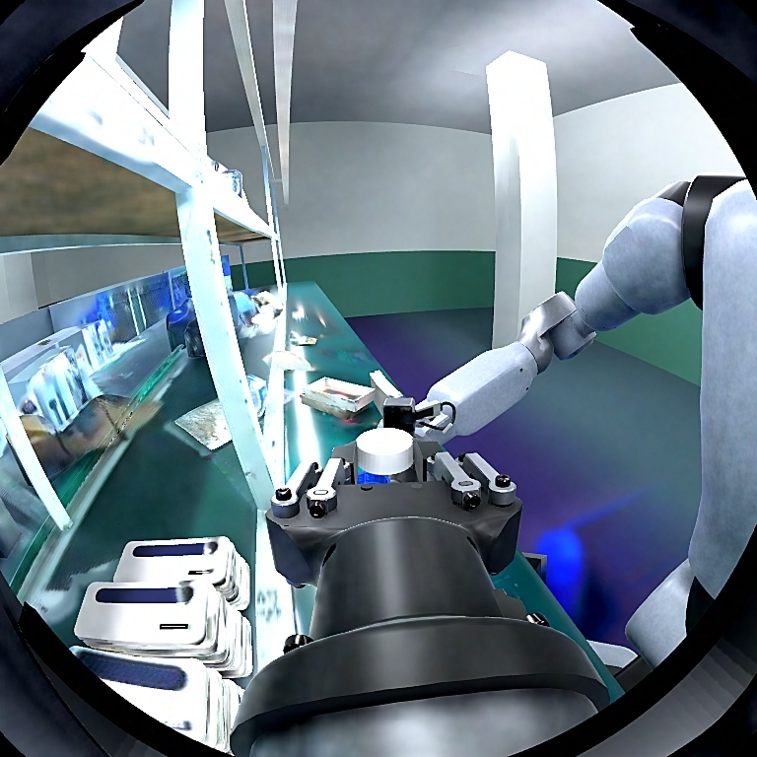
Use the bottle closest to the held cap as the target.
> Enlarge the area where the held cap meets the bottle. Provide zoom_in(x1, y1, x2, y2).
zoom_in(310, 420, 430, 540)
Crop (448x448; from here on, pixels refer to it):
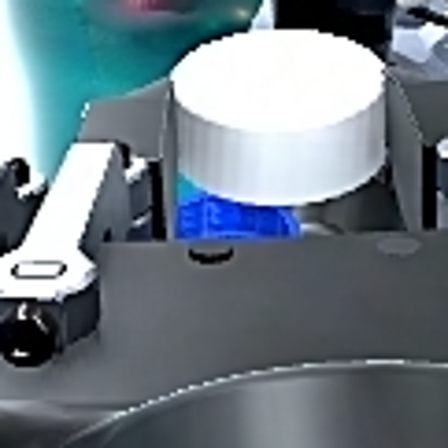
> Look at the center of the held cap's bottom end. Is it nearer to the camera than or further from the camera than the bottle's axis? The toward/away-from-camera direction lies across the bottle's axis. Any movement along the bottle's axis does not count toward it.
nearer
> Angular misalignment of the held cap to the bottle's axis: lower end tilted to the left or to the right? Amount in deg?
0°
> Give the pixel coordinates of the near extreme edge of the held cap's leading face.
(286, 206)
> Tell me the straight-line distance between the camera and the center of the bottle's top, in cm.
25.4 cm
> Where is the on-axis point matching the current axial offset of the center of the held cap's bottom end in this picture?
(214, 131)
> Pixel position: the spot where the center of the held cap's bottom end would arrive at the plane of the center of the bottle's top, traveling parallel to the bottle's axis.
(284, 257)
